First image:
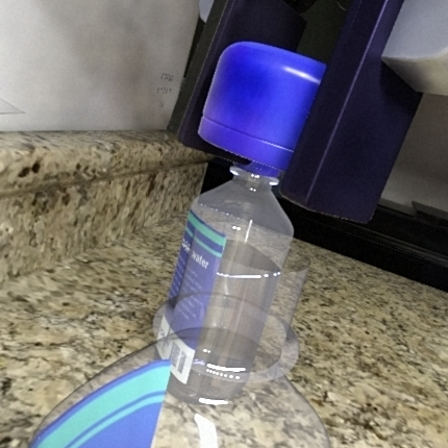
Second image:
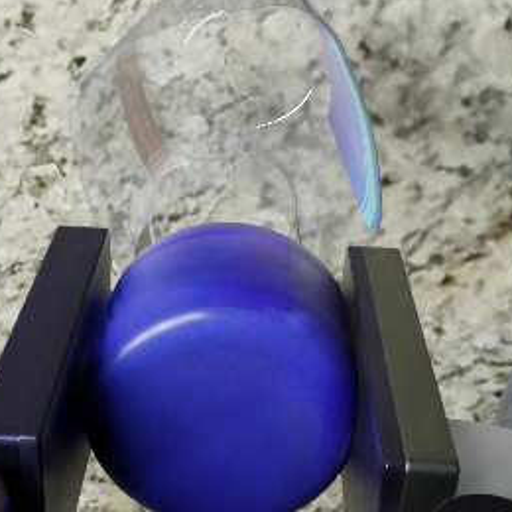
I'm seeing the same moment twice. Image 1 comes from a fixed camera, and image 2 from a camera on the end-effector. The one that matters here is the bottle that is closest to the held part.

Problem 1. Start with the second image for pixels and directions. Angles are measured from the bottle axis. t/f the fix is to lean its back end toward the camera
true
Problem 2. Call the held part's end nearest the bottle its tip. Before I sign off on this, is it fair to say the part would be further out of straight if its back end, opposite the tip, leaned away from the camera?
Yes
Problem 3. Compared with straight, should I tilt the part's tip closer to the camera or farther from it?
Farther from the camera.
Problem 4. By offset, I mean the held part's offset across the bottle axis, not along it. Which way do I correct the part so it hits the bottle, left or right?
left
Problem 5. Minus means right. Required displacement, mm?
1.9 mm
